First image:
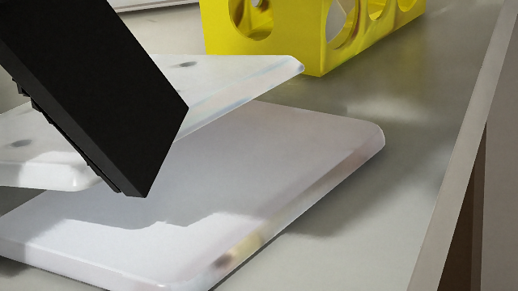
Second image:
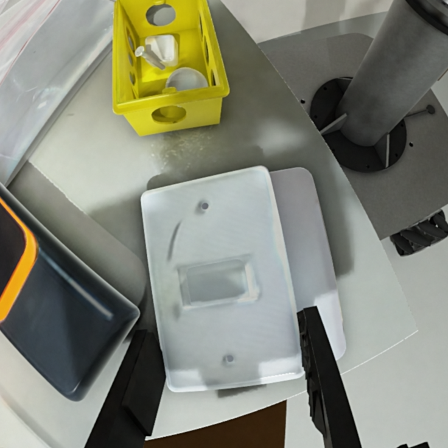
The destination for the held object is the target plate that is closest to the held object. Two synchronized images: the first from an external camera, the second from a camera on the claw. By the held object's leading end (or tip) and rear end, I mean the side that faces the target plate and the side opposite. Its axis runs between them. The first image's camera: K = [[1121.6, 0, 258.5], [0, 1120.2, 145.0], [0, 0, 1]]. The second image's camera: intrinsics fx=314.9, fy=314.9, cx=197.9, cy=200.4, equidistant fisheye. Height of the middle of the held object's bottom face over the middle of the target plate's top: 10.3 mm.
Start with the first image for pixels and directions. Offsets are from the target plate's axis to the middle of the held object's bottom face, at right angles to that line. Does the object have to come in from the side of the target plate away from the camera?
Yes

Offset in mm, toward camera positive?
-20.1 mm

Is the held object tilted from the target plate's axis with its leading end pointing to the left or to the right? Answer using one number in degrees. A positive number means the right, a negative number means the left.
6

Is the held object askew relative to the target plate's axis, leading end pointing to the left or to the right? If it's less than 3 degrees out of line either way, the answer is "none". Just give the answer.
right

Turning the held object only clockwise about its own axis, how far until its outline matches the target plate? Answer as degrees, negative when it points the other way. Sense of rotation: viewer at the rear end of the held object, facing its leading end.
0

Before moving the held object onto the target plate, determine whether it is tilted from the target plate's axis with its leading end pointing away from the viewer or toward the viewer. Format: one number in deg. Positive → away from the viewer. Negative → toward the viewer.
-6

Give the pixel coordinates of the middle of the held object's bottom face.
(115, 120)

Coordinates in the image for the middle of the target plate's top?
(199, 171)

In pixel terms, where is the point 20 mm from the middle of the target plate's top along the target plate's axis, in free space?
(194, 107)

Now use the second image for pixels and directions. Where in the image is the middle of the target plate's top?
(275, 273)

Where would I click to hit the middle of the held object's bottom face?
(218, 281)

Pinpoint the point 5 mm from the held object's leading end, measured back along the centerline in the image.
(217, 282)

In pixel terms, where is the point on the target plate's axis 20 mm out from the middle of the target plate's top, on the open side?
(281, 272)

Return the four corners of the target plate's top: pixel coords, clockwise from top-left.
(197, 184), (309, 164), (348, 358), (231, 384)

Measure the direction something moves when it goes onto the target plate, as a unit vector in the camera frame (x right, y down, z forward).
[0.09, 0.25, 0.96]

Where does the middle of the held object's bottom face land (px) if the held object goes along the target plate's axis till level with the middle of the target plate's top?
(219, 281)

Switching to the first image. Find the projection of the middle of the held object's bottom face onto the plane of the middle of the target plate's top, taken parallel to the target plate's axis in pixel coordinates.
(119, 151)
